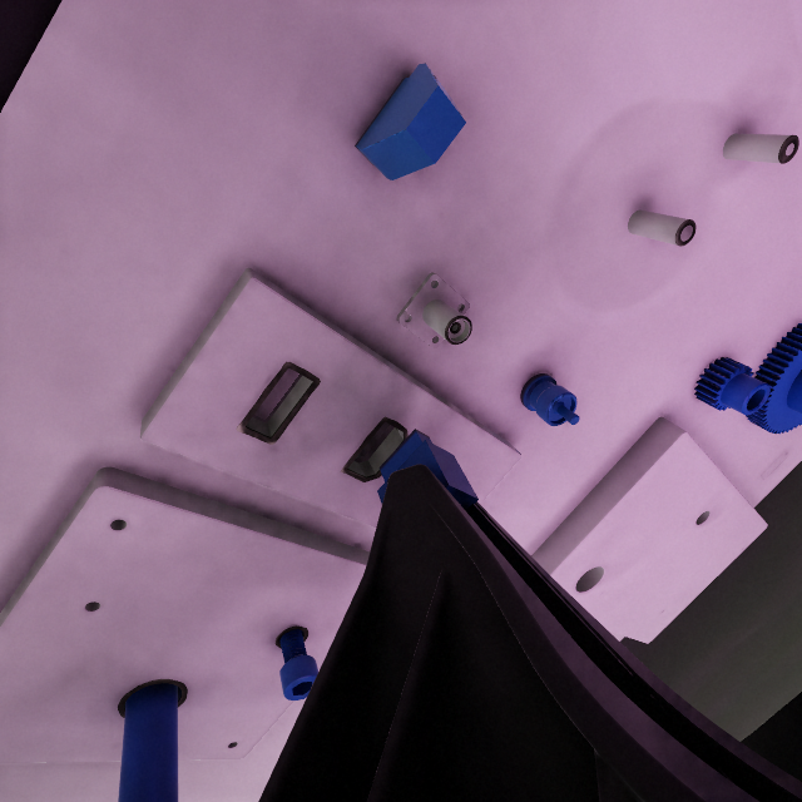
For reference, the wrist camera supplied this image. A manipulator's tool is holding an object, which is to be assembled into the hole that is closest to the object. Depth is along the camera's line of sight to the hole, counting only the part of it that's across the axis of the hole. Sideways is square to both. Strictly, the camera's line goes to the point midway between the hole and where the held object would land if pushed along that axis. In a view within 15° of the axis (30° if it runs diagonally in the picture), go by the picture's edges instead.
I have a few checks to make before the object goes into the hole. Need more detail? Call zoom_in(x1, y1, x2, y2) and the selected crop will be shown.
zoom_in(310, 350, 470, 510)
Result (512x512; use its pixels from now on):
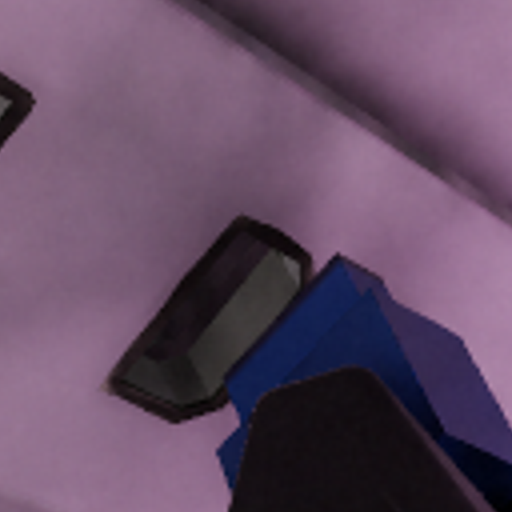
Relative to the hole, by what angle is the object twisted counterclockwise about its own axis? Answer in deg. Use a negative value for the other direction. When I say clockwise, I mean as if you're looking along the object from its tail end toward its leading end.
2
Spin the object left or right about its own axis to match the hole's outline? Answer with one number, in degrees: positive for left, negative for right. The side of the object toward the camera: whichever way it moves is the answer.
-2
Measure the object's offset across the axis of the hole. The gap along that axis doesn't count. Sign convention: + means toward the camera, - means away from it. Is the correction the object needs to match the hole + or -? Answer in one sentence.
The correction is -.
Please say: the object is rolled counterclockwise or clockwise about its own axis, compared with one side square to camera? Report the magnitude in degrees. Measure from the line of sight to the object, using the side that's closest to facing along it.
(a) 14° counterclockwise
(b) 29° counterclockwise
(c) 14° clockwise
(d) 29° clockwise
b
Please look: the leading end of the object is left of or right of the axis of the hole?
right
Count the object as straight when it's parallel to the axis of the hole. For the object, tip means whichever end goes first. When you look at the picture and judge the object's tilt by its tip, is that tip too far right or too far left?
The tip is too far right.
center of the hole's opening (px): (219, 327)
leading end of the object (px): (308, 330)
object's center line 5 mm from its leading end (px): (325, 366)
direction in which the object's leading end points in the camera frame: [-0.29, -0.57, 0.77]
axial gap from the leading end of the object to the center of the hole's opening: 9.4 mm
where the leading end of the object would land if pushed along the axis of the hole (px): (271, 277)
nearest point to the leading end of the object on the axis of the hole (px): (254, 383)
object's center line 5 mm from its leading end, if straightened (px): (329, 361)
